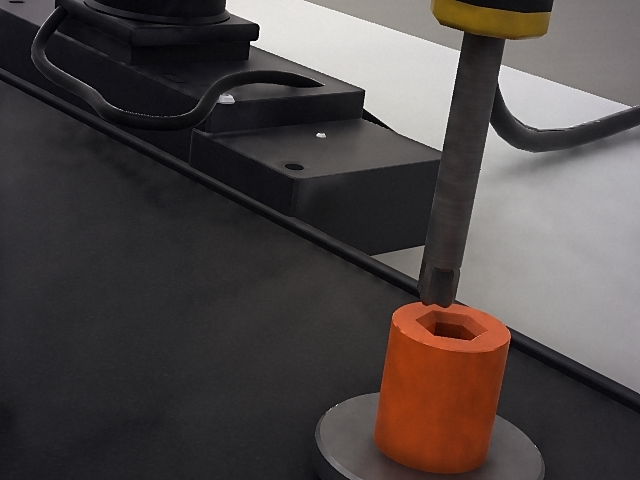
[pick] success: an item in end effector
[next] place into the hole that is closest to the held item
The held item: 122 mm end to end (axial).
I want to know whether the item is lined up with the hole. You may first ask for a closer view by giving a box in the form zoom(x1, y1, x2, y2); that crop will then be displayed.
zoom(350, 190, 550, 390)
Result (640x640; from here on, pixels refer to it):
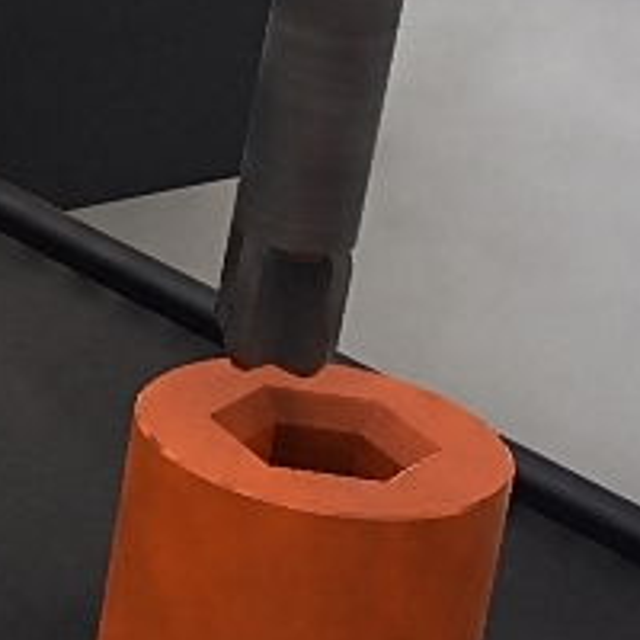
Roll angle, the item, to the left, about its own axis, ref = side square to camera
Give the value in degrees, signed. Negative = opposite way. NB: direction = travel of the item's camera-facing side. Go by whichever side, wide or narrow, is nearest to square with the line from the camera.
-11
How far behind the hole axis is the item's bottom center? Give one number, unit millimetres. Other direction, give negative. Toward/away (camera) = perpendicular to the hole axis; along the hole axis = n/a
-4.2
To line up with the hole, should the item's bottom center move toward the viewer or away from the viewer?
Away
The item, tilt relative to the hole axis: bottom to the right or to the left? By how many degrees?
1 deg left
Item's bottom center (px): (269, 360)
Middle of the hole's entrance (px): (325, 432)
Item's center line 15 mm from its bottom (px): (306, 165)
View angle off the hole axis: 67 deg
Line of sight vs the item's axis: 69 deg
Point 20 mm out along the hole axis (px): (370, 178)
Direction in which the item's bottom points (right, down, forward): [-0.15, 0.93, 0.33]
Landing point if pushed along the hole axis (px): (255, 442)
